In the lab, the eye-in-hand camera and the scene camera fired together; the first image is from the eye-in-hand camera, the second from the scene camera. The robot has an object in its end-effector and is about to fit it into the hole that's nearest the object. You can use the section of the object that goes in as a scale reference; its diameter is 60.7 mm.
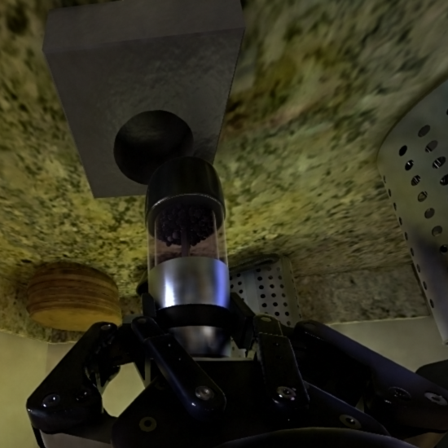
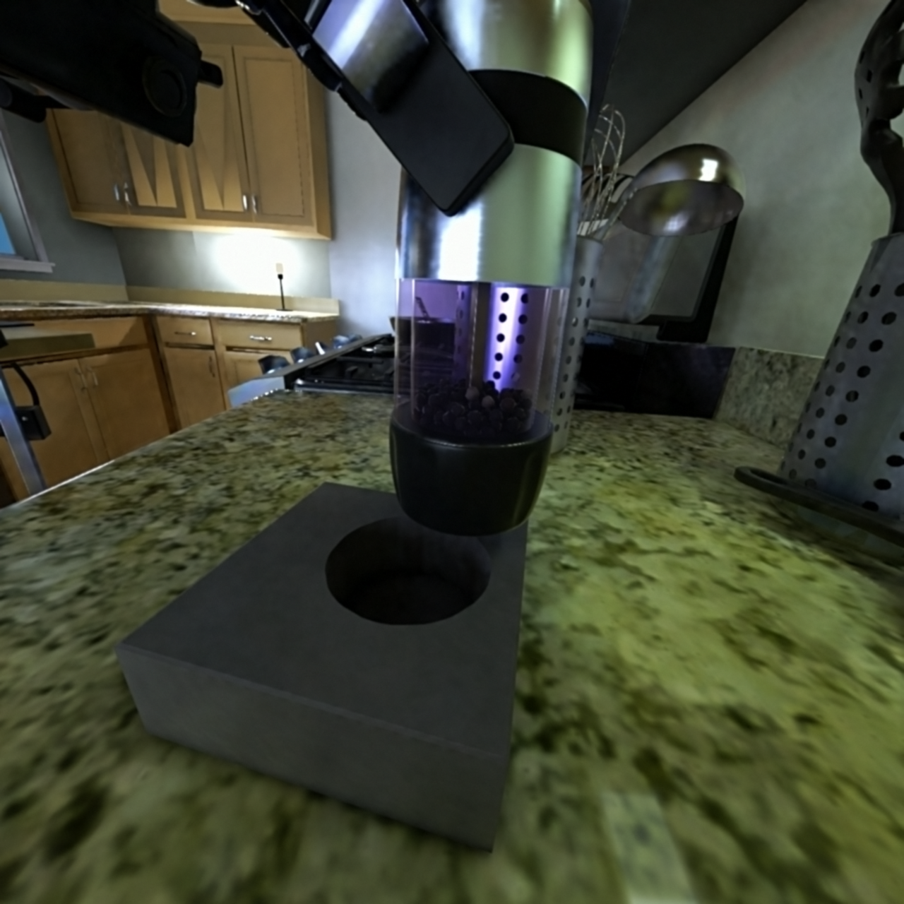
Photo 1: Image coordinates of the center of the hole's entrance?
(153, 153)
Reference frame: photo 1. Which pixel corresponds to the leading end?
(182, 185)
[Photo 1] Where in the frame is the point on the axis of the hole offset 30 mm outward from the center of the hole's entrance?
(154, 184)
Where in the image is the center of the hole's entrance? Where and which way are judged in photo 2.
(410, 559)
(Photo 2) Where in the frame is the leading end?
(465, 499)
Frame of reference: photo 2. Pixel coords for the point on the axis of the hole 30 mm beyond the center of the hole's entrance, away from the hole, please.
(411, 489)
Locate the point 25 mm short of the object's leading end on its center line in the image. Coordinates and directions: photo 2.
(469, 442)
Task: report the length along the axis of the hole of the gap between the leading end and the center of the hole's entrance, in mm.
17.1
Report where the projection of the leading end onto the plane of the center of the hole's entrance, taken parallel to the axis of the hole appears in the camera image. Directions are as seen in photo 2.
(462, 534)
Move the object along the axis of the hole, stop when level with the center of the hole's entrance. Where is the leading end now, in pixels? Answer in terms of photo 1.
(181, 168)
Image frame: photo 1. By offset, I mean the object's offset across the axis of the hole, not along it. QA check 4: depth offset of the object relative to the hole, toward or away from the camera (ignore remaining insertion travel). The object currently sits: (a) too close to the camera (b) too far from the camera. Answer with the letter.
b
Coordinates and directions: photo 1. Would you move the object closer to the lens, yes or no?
Yes
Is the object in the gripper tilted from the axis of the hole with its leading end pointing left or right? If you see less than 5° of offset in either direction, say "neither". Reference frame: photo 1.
neither
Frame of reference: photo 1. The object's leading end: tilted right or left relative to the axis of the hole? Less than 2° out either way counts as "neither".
neither
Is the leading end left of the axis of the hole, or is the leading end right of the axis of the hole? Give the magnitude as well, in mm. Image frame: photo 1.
21.0 mm right
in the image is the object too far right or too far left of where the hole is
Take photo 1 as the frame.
too far right
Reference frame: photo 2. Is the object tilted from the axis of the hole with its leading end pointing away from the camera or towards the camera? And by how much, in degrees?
1° away
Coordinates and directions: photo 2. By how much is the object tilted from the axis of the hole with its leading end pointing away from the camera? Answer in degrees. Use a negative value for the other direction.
+1
